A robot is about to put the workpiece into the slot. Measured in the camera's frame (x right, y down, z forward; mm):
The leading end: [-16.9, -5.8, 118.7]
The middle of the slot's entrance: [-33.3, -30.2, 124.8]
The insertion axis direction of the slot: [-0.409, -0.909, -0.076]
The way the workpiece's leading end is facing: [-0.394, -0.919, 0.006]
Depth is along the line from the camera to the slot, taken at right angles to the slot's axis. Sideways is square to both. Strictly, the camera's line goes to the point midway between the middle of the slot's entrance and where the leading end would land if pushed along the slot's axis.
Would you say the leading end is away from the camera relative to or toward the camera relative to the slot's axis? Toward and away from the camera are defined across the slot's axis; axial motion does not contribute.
toward

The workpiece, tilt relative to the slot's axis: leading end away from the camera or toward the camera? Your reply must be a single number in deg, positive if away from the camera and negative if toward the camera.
4.6

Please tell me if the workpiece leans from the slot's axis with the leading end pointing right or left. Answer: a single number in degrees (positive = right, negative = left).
1.6

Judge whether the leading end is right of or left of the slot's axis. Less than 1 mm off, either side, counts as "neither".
right
